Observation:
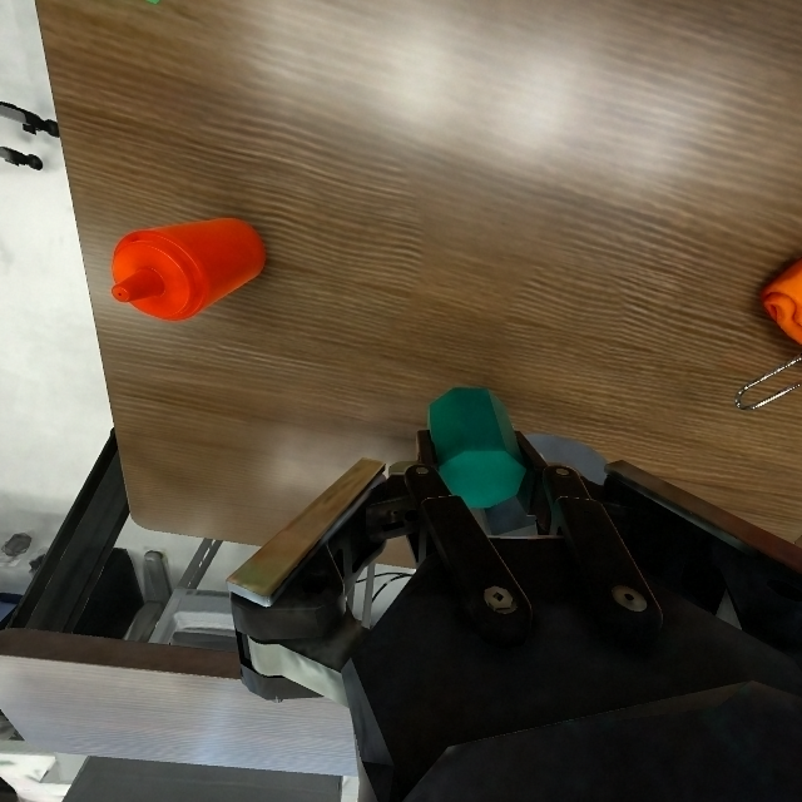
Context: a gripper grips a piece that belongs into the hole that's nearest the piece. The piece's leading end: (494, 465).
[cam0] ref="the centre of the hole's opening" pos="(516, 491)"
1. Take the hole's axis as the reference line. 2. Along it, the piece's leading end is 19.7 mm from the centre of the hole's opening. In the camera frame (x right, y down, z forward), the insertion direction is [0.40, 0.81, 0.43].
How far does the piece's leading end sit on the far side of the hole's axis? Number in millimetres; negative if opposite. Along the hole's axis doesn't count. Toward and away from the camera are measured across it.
0.6
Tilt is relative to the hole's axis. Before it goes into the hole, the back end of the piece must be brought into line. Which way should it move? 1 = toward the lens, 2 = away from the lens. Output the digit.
2
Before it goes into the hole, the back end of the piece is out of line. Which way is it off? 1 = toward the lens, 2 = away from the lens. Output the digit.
1
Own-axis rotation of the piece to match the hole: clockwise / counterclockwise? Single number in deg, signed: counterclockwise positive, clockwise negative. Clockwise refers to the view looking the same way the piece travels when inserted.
7
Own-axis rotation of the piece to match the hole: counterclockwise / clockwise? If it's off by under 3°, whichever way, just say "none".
counterclockwise
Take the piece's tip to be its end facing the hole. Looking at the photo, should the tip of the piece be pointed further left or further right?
It should be pointed further left.
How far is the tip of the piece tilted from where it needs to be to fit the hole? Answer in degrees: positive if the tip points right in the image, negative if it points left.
+21°
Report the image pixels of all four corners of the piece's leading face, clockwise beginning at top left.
(472, 444), (501, 427), (522, 492), (486, 509)
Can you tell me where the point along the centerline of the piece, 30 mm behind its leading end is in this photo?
(455, 433)
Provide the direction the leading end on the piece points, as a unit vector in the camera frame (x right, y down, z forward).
[0.70, 0.56, 0.45]
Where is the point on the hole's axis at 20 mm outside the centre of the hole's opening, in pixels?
(506, 462)
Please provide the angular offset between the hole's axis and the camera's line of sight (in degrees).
45°
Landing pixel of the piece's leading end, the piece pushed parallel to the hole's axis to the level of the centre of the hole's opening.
(505, 494)
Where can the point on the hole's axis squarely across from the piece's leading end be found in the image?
(506, 462)
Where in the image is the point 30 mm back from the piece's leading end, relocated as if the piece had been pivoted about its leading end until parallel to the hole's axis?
(475, 416)
